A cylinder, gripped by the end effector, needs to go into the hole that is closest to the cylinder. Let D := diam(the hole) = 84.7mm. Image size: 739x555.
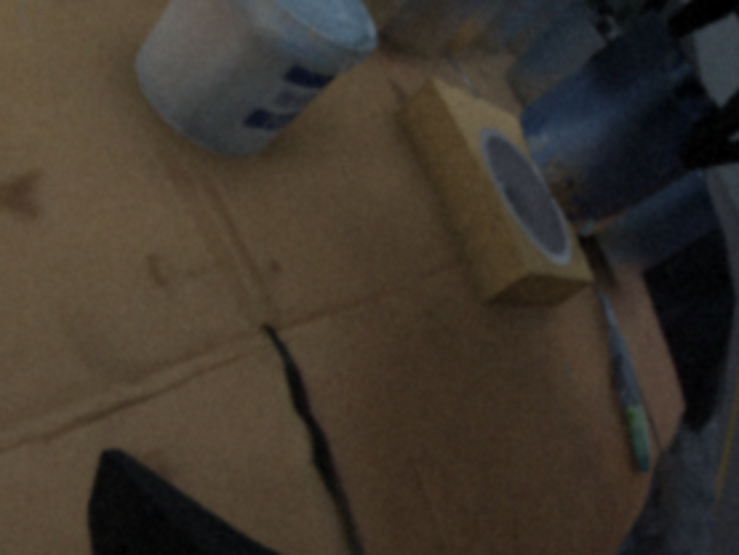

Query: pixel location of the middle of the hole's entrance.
[528, 193]
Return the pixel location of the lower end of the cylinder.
[557, 171]
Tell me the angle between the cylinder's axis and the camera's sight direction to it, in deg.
76
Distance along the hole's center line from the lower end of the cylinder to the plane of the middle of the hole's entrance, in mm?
26.3 mm
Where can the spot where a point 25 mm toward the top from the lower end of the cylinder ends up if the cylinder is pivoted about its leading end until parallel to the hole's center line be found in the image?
[586, 147]
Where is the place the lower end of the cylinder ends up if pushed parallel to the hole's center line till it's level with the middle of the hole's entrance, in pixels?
[526, 196]
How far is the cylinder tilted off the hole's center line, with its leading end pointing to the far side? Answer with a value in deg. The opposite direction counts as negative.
-1
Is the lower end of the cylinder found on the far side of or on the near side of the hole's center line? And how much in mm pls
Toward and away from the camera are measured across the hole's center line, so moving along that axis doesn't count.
Can't tell exactly from this view: probably between 11.0 mm to the near side and 13.0 mm to the far side. I'd look again from closer, or from another side.
